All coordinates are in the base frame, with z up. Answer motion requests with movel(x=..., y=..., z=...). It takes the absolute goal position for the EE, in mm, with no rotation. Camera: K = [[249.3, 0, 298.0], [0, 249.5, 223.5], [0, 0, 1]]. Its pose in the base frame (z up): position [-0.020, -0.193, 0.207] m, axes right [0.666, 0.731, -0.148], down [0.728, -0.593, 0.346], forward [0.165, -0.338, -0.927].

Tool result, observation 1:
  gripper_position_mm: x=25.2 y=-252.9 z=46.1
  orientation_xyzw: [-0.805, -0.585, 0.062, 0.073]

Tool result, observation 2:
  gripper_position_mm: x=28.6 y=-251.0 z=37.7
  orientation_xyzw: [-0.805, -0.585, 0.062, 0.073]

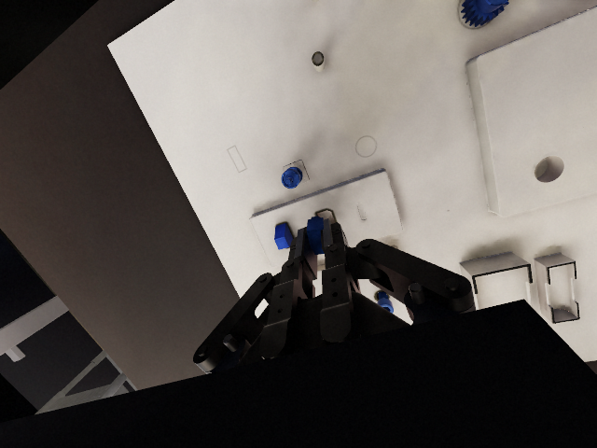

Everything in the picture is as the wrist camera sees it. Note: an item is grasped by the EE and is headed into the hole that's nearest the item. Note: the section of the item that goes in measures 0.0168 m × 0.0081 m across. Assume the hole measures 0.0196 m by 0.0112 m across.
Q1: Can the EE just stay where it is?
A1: movel(x=28.6, y=-251.0, z=37.7)

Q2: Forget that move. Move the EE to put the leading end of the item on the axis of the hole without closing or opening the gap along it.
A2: movel(x=32.9, y=-244.9, z=37.7)
